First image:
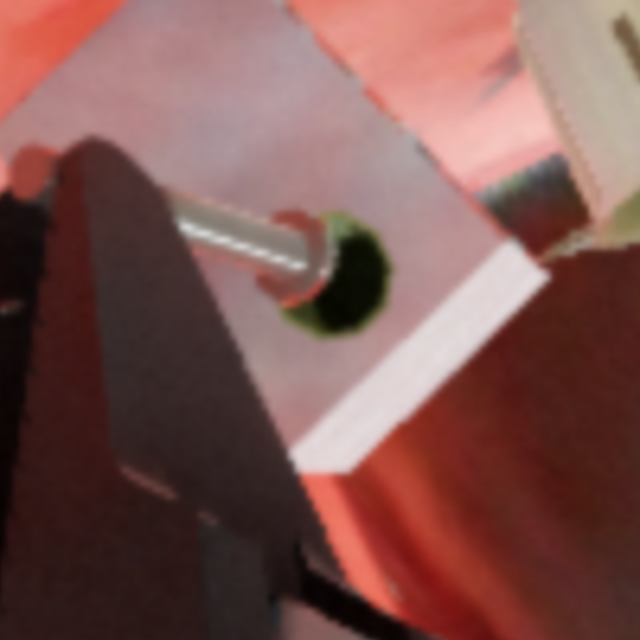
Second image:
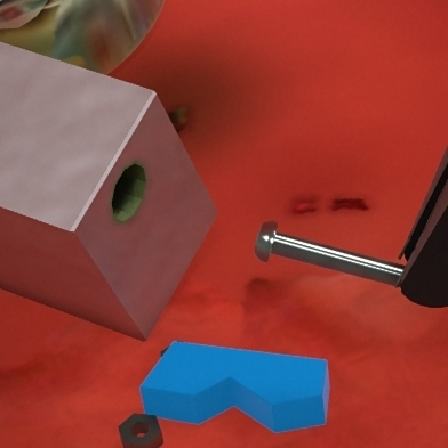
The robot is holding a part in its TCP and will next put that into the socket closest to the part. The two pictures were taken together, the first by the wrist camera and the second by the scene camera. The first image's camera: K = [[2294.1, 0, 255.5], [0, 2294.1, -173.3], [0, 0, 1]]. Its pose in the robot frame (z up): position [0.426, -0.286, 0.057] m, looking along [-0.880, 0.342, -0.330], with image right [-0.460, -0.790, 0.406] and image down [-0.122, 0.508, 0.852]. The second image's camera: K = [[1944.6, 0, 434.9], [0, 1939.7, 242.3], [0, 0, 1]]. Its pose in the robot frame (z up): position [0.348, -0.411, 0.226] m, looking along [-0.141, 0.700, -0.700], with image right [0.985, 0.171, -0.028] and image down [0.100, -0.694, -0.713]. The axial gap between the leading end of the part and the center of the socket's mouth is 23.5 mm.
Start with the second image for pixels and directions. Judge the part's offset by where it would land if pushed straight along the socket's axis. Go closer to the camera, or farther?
Farther.
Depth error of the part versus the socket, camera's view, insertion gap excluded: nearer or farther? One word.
nearer
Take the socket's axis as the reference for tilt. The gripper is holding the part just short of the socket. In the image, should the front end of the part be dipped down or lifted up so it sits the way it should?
up
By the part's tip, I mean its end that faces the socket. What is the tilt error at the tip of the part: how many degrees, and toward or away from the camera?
25° toward the camera
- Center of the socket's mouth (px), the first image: x=330, y=275
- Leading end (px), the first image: x=309, y=261
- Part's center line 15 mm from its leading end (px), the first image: x=173, y=217
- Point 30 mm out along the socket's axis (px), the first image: x=248, y=238
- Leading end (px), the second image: x=256, y=238
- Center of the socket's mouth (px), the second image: x=128, y=192
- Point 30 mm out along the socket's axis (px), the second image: x=304, y=252
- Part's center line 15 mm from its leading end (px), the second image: x=357, y=264
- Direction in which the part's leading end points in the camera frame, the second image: [-0.96, -0.26, -0.09]
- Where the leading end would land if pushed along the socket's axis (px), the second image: x=118, y=191
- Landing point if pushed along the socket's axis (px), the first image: x=366, y=287
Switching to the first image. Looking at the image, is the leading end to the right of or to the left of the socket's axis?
Right
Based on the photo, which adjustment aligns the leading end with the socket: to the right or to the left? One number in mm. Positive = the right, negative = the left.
-2.8
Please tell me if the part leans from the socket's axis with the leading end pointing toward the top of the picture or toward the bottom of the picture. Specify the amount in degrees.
6° down
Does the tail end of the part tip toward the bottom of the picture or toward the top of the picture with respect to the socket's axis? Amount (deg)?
6° up
